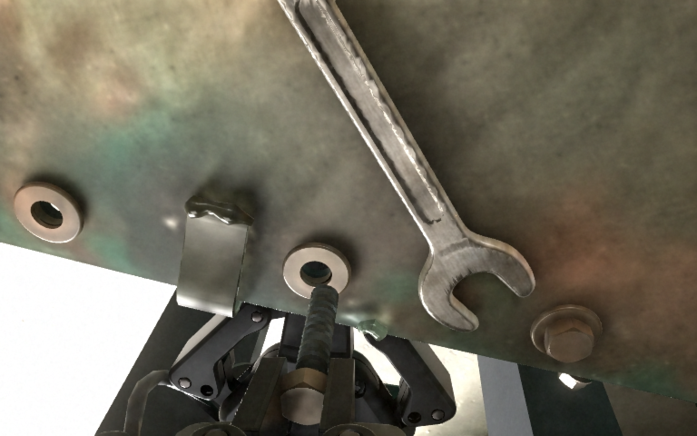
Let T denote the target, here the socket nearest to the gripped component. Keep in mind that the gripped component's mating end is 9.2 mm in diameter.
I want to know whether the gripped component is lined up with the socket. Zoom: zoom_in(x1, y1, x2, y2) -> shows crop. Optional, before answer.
zoom_in(240, 230, 380, 370)
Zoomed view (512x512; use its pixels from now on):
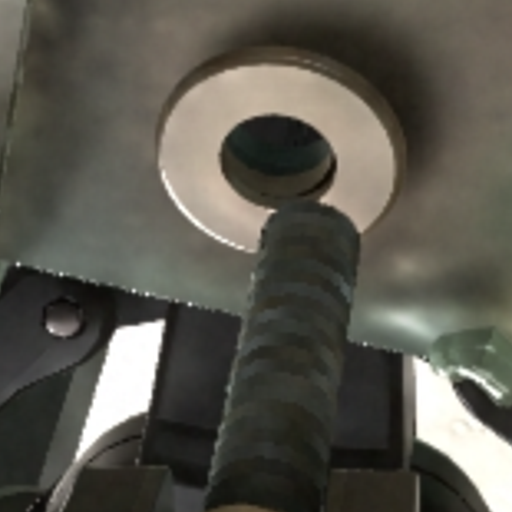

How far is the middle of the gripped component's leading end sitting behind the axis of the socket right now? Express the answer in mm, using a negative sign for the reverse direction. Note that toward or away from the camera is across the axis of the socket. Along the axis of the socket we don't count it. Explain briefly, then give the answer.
Leading end at (311, 235), socket at (278, 162)
Gap along the axis ≈ 9.0 mm
Pushed straight in, it lands at (323, 175)
Its miss has a component of 2.7 px away from the viewer
Scale that way ≈ 8.51 px/mm
Offset = 2.7 / 8.51 = 0.3 mm
=> 0.3
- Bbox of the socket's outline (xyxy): [219, 113, 336, 210]
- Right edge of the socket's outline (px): (336, 175)
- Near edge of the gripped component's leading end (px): (320, 196)
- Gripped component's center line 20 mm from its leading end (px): (284, 389)
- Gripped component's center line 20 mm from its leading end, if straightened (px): (281, 389)
